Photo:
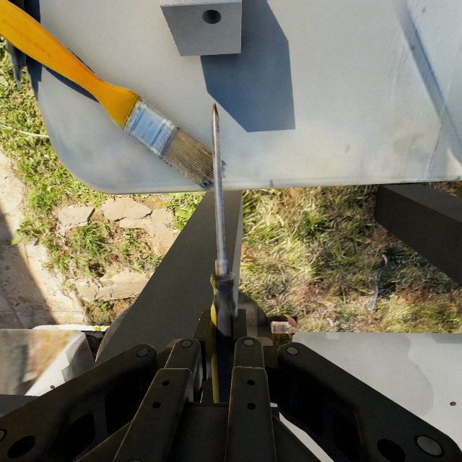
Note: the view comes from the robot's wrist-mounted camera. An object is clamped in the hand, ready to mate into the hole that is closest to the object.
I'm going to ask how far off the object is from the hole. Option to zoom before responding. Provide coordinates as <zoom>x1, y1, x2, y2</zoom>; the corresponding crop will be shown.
<zoom>110, 0, 340, 230</zoom>
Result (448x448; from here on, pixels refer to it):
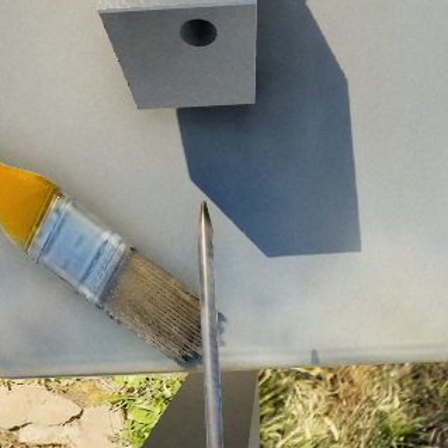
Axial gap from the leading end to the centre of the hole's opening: 36.5 mm
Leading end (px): [203, 201]
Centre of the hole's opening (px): [198, 33]
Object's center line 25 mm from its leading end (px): [207, 298]
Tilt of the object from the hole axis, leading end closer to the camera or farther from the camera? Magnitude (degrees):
1.0° closer
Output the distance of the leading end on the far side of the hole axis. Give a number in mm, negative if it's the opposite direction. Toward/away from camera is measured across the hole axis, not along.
5.6
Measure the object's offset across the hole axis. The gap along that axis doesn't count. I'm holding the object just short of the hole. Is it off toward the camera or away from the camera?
It's off away from the camera.
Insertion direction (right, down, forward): [-0.03, -0.99, -0.15]
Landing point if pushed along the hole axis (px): [197, 49]
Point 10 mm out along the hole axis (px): [200, 78]
